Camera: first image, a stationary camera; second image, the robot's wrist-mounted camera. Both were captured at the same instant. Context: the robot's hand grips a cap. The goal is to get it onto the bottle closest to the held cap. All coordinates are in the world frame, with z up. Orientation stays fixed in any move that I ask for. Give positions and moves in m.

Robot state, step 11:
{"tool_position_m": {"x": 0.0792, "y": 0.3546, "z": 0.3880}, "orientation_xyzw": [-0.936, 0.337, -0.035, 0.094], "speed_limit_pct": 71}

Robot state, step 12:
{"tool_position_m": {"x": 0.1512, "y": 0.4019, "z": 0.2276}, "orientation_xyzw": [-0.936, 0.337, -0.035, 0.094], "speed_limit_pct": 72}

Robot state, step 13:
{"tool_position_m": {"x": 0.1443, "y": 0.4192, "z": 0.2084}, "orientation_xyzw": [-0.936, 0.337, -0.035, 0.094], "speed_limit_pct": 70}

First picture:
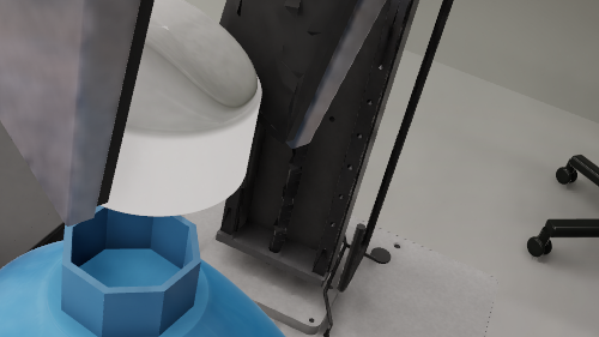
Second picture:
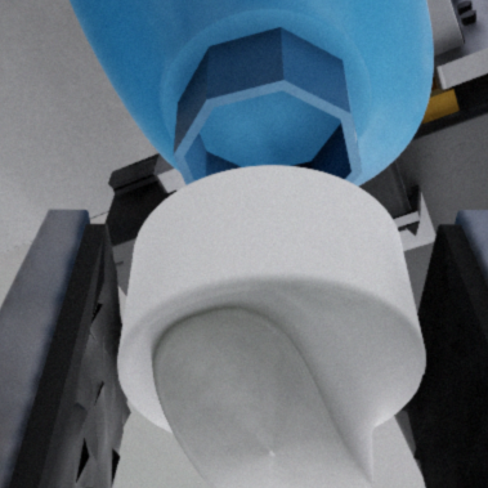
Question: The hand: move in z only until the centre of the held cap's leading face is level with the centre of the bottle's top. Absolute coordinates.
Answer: {"x": 0.1443, "y": 0.4192, "z": 0.1856}
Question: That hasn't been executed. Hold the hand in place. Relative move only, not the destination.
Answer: {"x": 0.0000, "y": 0.0000, "z": 0.0000}
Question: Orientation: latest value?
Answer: [-0.936, 0.337, -0.035, 0.094]
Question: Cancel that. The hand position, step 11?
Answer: {"x": 0.0792, "y": 0.3546, "z": 0.3880}
